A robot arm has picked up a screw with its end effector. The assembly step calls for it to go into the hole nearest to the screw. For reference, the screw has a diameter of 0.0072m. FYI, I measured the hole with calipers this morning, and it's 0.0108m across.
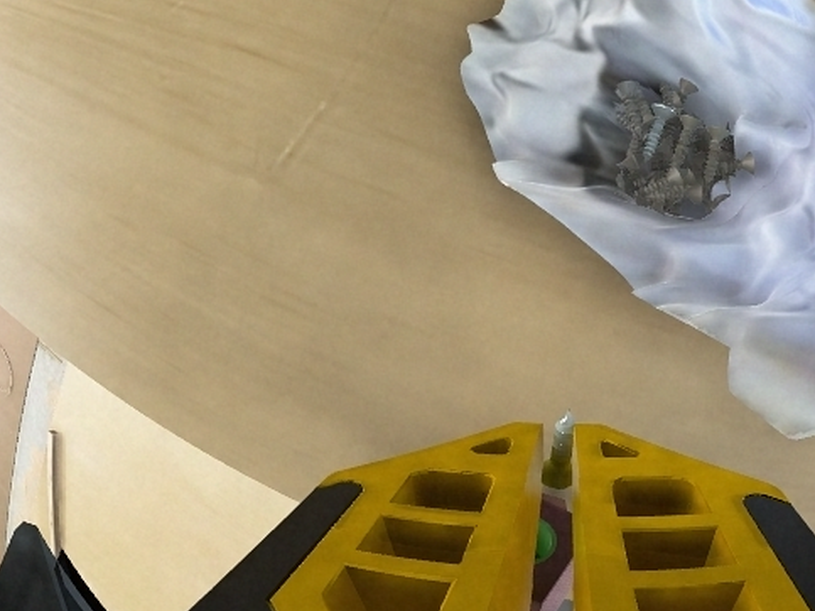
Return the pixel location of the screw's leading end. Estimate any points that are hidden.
(557,476)
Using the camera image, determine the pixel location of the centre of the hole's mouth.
(522,538)
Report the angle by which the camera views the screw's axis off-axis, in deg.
42.7 degrees
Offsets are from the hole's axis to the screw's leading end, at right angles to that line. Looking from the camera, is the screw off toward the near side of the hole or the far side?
Far side
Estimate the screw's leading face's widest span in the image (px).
41 px
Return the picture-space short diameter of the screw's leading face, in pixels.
29 px
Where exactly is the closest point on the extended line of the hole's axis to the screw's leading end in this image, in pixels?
(532,484)
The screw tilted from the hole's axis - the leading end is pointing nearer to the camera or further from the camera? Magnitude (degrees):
Further, 1.0 degrees
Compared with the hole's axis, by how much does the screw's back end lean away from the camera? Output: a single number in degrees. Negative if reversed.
-1.0
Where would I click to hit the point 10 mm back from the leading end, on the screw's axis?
(564,437)
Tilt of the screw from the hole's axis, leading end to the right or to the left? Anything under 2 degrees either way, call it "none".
none
